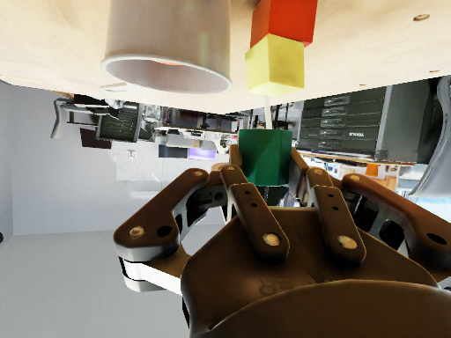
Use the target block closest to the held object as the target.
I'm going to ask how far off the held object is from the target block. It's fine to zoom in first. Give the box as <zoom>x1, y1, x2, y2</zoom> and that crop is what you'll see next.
<zoom>160, 50, 340, 230</zoom>
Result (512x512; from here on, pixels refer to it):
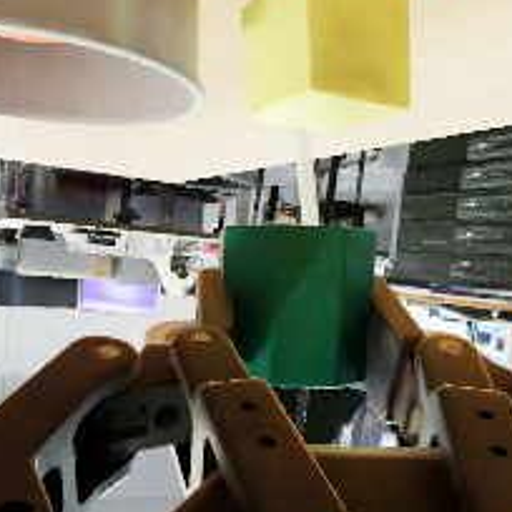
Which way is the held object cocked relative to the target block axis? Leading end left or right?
left
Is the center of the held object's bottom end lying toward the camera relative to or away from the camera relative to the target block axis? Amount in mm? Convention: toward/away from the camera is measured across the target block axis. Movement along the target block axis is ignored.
Hard to tell from this view: probably between 10.0 mm toward and 2.0 mm away. A closer look or another angle would help.
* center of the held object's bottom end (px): (295, 229)
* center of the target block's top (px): (324, 116)
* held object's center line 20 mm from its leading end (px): (291, 308)
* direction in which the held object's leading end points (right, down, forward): [0.03, -0.99, -0.10]
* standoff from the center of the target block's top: 29.5 mm
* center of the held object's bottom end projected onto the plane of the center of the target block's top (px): (308, 110)
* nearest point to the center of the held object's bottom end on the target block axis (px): (311, 232)
